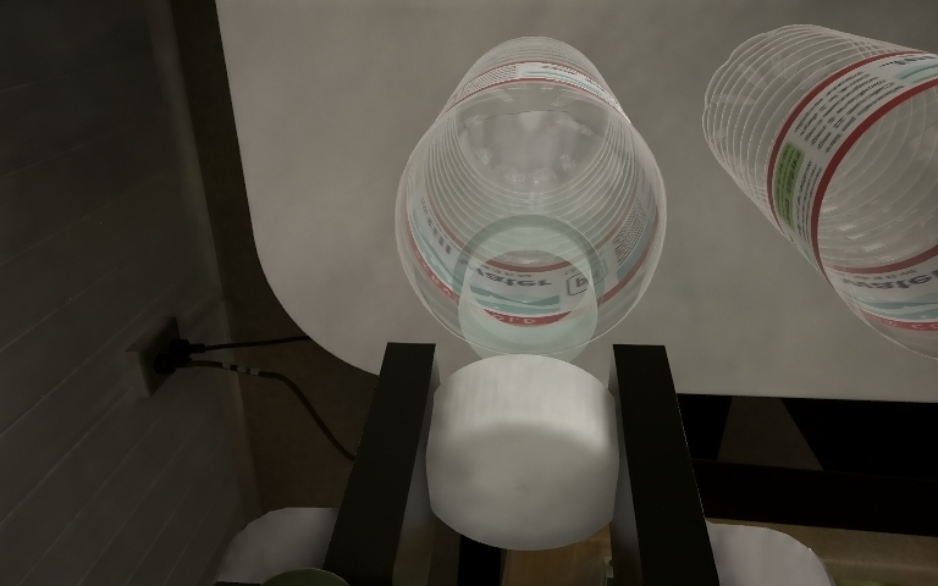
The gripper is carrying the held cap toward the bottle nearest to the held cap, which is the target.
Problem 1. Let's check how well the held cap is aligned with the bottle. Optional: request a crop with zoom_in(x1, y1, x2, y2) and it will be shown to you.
zoom_in(270, 60, 770, 560)
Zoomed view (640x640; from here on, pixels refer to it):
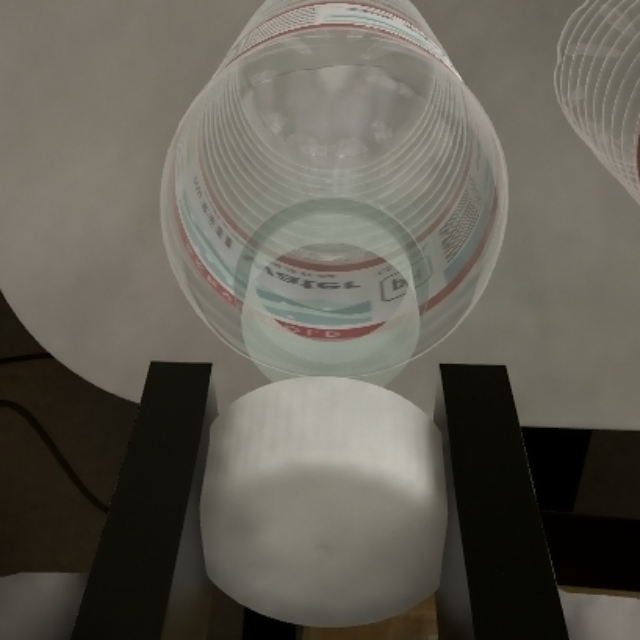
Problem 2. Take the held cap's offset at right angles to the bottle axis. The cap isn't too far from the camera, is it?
Yes, it is.
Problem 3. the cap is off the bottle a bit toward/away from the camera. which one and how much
away, 5.2 mm
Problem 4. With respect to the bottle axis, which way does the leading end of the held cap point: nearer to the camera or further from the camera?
Nearer
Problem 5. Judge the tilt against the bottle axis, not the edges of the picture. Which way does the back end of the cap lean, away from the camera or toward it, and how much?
Away from the camera, 11 degrees.
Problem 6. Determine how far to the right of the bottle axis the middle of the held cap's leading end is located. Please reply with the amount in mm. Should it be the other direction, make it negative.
-0.1
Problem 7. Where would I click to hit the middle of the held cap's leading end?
(324, 470)
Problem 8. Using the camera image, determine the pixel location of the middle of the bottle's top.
(330, 291)
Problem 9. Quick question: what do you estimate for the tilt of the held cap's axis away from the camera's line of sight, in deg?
47
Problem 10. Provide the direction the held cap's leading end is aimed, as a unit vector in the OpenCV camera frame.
[0.08, -0.58, 0.81]
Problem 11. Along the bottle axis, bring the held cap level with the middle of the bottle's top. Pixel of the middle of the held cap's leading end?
(329, 323)
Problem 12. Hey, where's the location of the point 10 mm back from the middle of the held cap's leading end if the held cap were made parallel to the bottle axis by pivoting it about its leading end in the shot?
(322, 530)
